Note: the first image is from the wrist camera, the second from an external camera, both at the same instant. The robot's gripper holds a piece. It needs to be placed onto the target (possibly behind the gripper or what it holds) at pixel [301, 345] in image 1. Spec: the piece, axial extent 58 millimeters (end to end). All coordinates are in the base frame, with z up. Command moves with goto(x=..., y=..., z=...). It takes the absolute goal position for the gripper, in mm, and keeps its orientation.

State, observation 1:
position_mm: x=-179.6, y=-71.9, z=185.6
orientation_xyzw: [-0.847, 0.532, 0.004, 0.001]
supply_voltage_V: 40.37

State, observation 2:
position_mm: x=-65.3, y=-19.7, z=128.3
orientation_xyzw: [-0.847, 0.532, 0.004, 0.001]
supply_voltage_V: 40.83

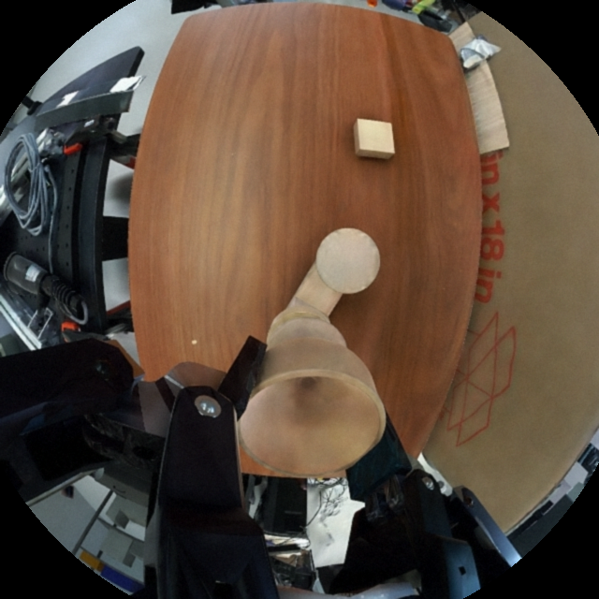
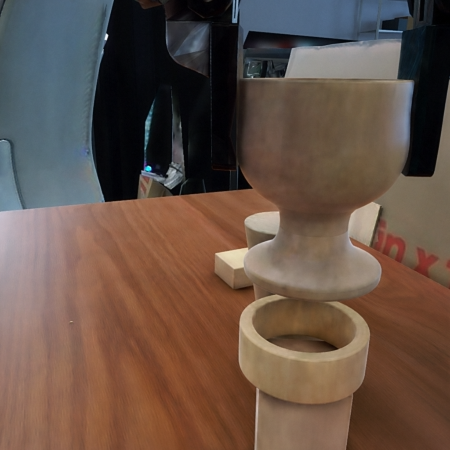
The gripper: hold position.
goto(x=-65.3, y=-19.7, z=128.3)
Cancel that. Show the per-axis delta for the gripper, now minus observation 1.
x=114.3, y=52.2, z=-57.3
